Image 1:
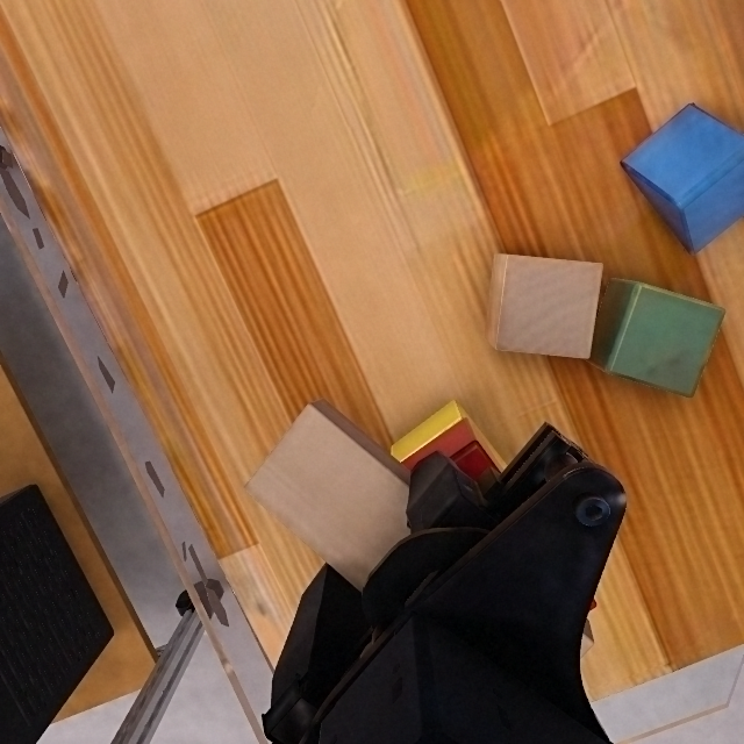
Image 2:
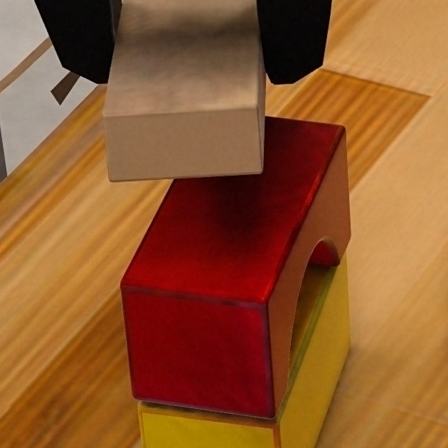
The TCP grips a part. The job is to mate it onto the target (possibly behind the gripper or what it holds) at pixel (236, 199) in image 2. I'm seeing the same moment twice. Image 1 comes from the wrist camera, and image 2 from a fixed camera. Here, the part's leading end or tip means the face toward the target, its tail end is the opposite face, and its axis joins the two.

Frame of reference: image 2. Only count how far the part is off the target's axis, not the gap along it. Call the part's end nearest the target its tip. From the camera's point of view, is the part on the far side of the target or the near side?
The far side
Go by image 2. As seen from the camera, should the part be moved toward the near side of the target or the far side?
near
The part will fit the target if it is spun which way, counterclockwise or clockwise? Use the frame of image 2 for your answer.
clockwise
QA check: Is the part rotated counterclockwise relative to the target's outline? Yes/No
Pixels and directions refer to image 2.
Yes
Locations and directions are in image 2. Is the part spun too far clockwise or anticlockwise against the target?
anticlockwise
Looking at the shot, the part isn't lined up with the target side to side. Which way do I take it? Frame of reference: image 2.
Right
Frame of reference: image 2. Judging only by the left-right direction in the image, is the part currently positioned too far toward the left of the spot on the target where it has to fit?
Yes
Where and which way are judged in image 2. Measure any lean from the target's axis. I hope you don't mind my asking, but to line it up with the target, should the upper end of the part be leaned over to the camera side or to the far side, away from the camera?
Camera side
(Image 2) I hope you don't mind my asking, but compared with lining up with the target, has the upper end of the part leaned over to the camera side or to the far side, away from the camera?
Far side
